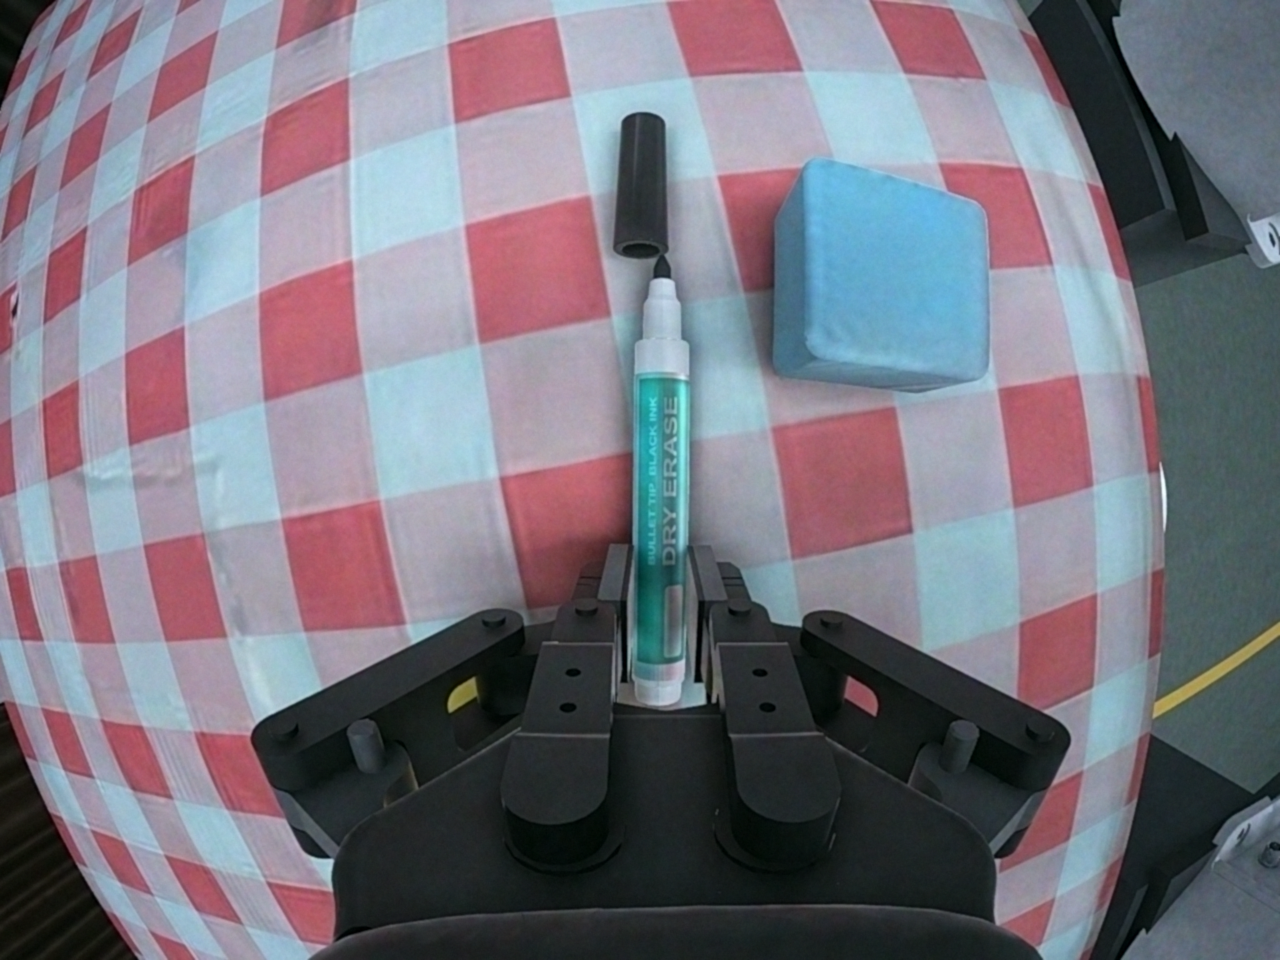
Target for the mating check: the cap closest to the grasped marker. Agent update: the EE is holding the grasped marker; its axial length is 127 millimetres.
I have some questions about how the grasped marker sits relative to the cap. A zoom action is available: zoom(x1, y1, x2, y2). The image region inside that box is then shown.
zoom(620, 180, 780, 340)
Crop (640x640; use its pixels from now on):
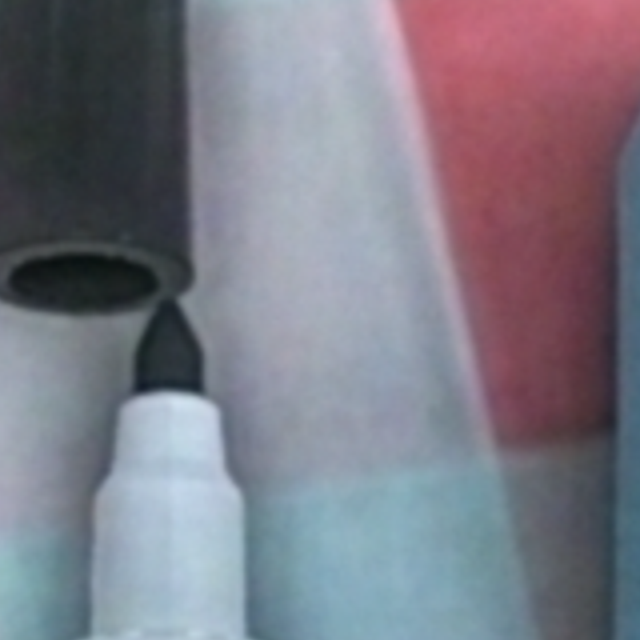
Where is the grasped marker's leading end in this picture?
(169, 300)
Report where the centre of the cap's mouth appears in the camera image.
(83, 280)
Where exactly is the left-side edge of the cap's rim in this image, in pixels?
(6, 279)
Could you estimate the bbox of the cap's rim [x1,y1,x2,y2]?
[7, 253, 159, 305]
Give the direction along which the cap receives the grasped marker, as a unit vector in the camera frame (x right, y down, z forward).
[0.02, -1.00, -0.04]
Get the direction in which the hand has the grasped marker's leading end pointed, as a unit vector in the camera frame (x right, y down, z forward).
[0.01, -1.00, -0.03]
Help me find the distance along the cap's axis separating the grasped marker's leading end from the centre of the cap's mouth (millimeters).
1.4 mm
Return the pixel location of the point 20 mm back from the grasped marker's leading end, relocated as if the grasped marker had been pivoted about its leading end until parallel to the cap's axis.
(165, 567)
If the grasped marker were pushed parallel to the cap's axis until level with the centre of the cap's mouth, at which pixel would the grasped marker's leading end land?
(169, 281)
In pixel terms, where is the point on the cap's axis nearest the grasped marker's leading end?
(83, 298)
